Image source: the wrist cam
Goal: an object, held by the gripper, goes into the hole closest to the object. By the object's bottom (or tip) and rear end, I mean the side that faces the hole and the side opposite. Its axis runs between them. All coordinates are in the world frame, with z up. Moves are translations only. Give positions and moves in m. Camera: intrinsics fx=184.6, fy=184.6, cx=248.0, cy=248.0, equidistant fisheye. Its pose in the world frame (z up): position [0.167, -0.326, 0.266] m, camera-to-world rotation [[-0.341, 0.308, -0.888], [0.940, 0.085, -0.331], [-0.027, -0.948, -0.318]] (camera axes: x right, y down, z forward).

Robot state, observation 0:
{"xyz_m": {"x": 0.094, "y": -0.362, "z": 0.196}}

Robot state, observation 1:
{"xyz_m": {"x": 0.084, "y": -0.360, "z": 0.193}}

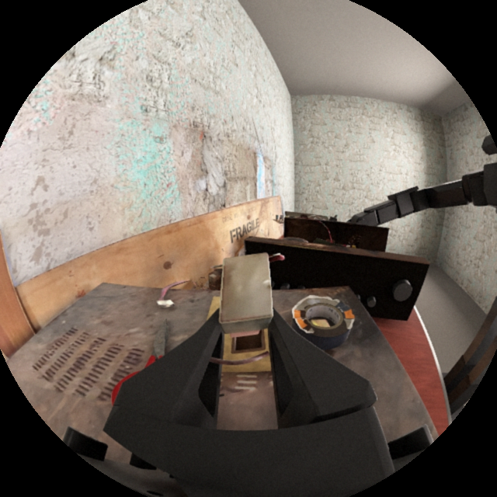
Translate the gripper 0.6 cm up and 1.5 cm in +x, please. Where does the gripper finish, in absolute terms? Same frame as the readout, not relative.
{"x": 0.099, "y": -0.360, "z": 0.199}

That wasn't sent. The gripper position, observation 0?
{"x": 0.094, "y": -0.362, "z": 0.196}

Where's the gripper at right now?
{"x": 0.084, "y": -0.360, "z": 0.193}
